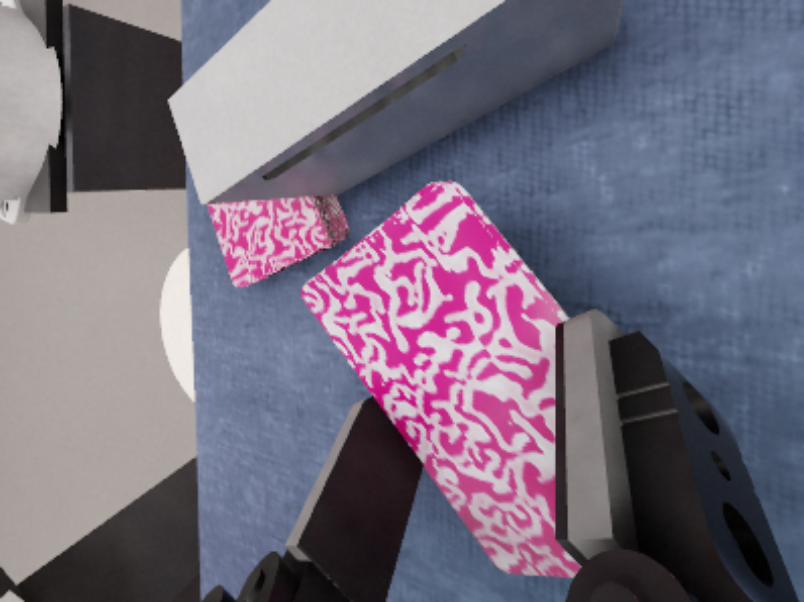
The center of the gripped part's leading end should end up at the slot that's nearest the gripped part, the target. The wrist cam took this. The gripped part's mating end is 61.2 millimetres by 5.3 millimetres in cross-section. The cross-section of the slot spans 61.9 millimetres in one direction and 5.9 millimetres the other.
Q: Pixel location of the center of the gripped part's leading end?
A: [359, 239]

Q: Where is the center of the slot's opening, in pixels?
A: [349, 124]

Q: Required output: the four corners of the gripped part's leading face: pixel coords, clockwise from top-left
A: [296, 290], [434, 178], [443, 171], [307, 281]

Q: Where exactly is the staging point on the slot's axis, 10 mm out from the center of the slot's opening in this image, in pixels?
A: [365, 161]

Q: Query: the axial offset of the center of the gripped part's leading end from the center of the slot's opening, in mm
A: 26

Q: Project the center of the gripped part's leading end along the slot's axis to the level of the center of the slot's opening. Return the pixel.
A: [321, 147]

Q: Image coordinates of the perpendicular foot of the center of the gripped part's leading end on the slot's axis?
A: [392, 223]

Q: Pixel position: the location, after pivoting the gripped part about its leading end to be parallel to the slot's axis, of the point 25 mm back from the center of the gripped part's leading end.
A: [400, 341]

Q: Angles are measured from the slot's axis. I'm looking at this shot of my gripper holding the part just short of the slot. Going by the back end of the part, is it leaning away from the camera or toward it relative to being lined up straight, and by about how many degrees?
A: Away from the camera, 5°

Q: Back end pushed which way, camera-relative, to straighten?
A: Toward the camera.

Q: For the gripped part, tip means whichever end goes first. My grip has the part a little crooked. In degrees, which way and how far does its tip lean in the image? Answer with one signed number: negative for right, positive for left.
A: 16°

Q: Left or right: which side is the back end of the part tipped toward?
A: Right

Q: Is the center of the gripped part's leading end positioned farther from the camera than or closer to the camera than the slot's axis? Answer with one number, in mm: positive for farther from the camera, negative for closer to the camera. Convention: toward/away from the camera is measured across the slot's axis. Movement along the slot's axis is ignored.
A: 8

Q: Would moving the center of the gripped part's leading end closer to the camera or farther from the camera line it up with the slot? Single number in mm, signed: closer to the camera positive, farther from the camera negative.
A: 8

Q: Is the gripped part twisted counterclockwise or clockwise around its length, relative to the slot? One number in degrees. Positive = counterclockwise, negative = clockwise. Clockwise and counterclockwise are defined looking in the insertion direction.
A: 11

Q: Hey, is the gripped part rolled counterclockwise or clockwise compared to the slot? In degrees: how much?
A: 11 degrees counterclockwise
